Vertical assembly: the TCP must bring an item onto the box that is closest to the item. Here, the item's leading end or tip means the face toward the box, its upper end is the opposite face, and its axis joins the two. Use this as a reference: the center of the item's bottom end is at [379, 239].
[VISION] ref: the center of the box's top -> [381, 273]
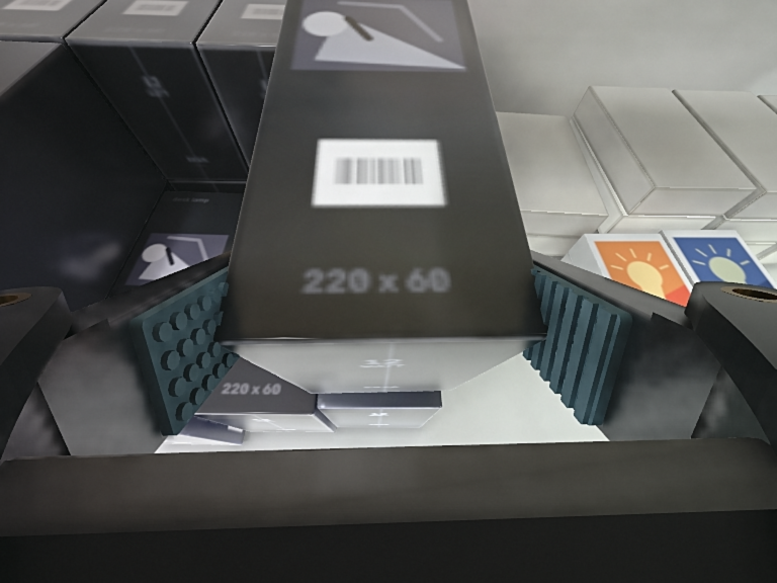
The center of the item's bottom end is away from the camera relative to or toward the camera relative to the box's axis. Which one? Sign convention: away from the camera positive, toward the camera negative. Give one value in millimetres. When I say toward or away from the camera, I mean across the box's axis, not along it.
+3
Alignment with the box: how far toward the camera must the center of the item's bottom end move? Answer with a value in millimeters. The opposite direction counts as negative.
+3
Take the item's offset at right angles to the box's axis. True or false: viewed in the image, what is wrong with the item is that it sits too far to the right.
False
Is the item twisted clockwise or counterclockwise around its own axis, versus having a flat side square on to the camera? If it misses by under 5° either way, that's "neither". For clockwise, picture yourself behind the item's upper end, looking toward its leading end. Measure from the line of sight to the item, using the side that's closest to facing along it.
neither
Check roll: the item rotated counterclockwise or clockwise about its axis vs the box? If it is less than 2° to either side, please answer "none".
none
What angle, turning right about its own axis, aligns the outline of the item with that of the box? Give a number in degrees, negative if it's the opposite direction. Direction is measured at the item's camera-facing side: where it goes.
-1
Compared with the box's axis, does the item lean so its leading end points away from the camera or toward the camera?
Away
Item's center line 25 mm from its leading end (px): [379, 214]
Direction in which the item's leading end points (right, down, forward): [-0.03, 0.41, 0.91]
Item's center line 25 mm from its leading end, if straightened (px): [379, 210]
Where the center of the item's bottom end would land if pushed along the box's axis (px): [379, 269]
